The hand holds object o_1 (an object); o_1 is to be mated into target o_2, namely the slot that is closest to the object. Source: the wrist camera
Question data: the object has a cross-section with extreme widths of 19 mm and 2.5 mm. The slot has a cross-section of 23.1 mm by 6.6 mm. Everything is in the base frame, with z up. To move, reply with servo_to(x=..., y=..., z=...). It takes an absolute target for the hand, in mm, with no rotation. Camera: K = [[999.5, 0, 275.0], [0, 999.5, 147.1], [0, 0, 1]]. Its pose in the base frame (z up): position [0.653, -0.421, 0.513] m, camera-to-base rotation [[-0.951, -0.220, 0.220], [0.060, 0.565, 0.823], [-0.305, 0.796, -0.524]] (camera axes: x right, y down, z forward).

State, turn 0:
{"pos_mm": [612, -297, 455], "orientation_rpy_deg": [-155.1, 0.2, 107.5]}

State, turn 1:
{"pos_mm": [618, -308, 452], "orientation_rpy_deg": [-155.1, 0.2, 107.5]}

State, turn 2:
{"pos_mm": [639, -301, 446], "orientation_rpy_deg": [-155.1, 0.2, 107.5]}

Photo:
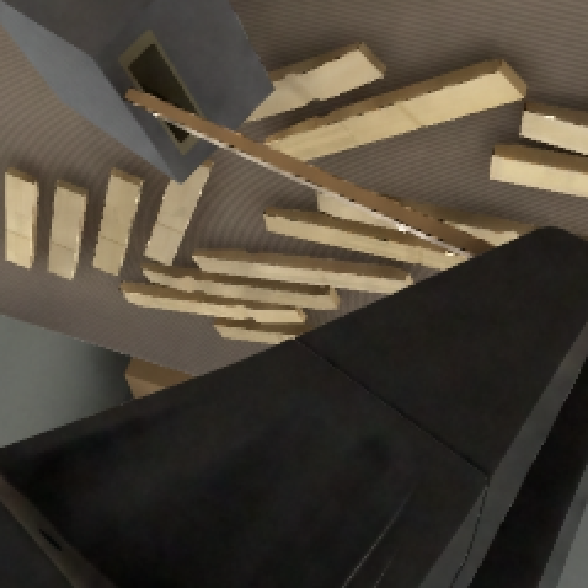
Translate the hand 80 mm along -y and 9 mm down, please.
servo_to(x=639, y=-381, z=437)

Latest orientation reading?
[-155.1, 0.2, 107.5]

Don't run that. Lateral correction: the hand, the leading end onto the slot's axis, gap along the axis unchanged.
servo_to(x=637, y=-300, z=443)

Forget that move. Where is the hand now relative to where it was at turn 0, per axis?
[27, -4, -9]
